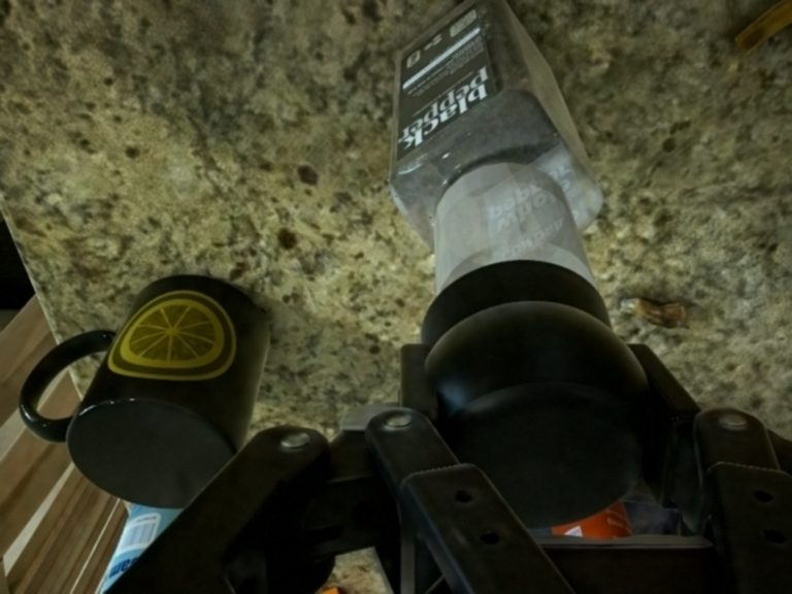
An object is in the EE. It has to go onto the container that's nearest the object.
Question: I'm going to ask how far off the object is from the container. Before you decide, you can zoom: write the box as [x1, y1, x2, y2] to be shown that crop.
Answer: [300, 130, 700, 530]
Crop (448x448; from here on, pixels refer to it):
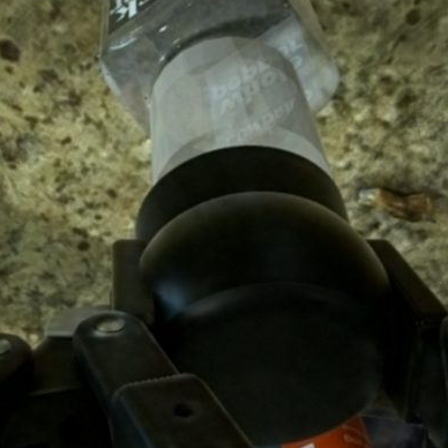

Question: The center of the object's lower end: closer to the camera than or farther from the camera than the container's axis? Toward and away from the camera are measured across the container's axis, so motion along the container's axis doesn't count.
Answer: Farther

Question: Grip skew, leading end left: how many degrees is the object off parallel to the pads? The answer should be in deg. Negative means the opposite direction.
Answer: 0

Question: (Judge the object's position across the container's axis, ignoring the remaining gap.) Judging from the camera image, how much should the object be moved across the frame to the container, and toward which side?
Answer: 2.0 mm toward the right

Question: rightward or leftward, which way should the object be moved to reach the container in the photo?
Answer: rightward

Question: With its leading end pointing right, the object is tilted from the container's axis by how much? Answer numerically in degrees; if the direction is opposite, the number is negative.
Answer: -1
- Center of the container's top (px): [242, 197]
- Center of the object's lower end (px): [239, 230]
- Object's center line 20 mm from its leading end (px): [251, 293]
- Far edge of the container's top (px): [253, 261]
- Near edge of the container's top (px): [230, 124]
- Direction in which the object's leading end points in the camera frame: [0.01, -0.61, 0.79]
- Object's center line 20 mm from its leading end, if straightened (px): [249, 293]
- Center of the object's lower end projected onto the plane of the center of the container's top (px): [234, 205]
